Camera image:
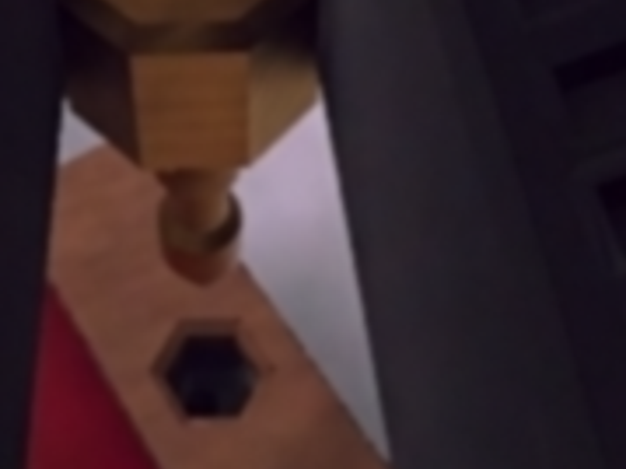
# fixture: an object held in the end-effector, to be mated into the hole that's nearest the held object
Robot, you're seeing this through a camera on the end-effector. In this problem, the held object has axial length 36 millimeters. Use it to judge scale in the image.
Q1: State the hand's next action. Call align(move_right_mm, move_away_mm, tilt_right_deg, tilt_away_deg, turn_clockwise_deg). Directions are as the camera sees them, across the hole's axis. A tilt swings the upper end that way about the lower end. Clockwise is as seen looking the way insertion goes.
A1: align(0.0, -0.1, -1, 0, 0)

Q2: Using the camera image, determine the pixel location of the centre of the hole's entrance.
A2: (211, 369)

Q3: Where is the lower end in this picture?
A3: (202, 272)

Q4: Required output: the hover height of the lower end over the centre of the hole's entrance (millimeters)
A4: 15

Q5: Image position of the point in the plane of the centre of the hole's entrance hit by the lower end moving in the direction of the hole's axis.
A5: (212, 368)
